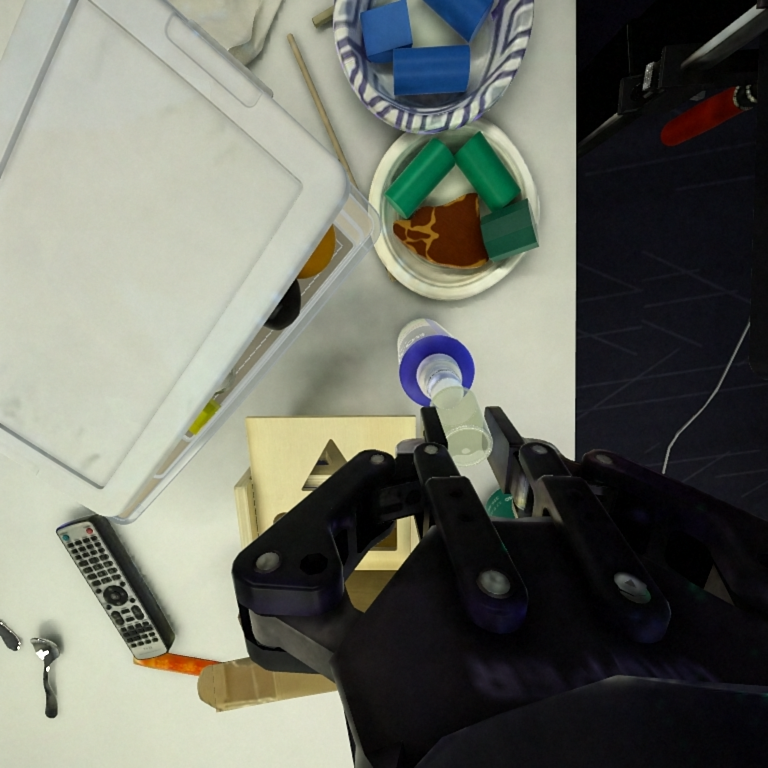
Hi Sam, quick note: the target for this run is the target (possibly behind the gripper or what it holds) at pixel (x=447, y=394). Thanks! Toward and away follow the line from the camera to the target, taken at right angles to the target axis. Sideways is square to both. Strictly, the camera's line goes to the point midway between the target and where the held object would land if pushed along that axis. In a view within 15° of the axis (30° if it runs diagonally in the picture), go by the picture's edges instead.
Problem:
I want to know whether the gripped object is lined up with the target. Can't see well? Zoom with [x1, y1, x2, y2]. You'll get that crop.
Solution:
[370, 360, 500, 490]
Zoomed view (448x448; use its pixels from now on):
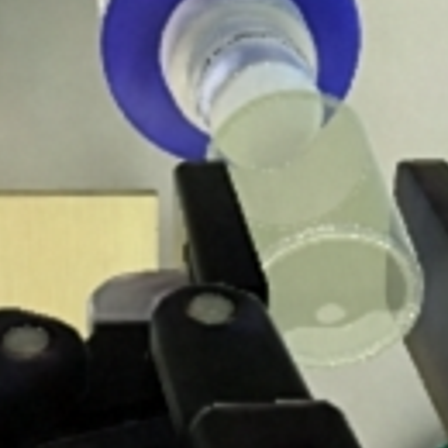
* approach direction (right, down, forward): [0.02, -0.26, 0.96]
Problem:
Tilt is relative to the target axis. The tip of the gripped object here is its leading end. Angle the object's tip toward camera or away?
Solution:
away
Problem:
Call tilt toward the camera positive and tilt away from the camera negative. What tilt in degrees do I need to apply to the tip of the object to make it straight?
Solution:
-12°
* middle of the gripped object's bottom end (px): [288, 161]
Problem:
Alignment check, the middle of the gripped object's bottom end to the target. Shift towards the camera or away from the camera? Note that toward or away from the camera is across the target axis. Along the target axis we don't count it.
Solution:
towards
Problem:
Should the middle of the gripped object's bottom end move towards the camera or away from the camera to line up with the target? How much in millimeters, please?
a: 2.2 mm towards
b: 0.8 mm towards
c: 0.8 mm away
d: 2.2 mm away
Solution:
a
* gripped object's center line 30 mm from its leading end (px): [328, 292]
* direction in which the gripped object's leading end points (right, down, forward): [0.00, -0.48, 0.88]
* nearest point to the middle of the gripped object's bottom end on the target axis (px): [282, 148]
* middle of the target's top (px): [267, 117]
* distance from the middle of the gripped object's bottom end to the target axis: 2.2 mm
